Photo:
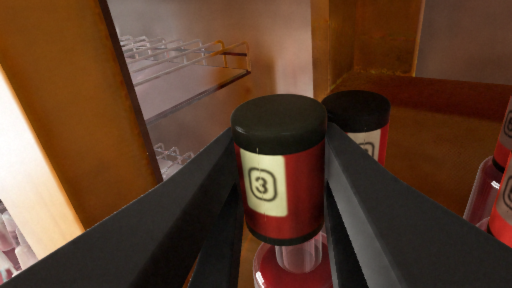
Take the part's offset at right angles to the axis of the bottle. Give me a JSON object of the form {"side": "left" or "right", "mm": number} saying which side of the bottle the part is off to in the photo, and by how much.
{"side": "left", "mm": 3}
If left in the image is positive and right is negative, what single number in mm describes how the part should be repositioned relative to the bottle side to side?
-3 mm
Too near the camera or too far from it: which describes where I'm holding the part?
Too far from it.
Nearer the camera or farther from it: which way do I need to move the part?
Nearer the camera.
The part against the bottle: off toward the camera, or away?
away
